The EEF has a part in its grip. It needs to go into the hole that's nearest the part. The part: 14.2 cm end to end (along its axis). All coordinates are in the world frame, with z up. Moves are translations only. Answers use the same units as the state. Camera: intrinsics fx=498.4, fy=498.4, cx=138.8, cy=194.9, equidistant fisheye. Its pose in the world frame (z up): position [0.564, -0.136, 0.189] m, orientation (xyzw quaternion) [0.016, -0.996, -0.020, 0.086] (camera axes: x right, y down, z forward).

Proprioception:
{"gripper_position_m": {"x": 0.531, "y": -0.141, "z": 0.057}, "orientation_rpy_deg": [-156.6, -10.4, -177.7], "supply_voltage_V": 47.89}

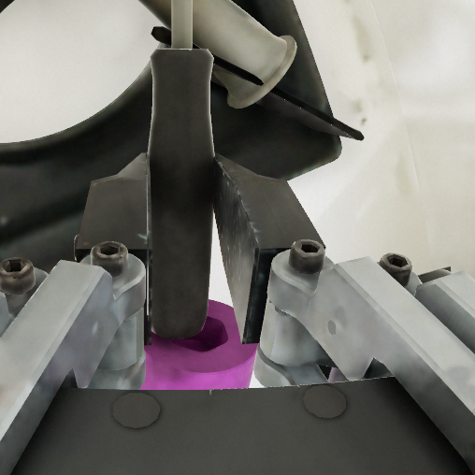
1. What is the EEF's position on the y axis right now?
-0.141
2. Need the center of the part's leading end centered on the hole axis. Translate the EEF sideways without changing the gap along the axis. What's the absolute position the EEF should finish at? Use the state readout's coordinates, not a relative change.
{"x": 0.524, "y": -0.141, "z": 0.058}
